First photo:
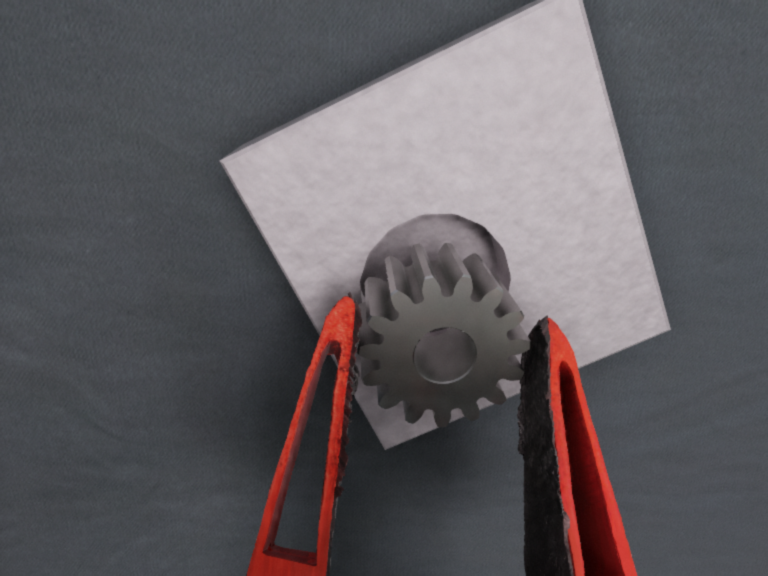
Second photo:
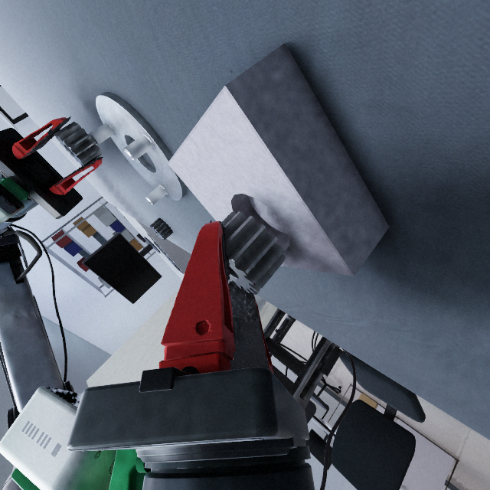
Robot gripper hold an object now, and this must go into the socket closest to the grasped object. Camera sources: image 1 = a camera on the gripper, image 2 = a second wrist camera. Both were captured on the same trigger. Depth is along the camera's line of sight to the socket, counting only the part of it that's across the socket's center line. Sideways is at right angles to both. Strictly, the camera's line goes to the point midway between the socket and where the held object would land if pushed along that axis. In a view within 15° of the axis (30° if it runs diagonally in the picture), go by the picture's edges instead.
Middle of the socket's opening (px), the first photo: (435, 287)
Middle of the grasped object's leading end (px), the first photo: (430, 312)
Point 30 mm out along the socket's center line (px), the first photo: (455, 332)
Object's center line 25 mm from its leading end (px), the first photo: (444, 355)
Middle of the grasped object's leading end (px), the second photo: (256, 238)
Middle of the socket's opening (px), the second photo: (258, 223)
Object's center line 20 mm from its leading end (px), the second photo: (234, 262)
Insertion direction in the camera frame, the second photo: [0.65, -0.68, 0.33]
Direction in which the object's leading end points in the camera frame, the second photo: [0.64, -0.70, 0.32]
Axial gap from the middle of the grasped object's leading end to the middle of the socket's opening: 0.83 cm
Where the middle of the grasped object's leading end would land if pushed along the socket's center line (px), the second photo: (265, 228)
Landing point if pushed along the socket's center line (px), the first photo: (426, 301)
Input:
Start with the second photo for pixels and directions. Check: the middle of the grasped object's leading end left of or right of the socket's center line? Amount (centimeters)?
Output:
Right, 0.49 cm
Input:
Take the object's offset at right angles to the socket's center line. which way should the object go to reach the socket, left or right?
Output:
left
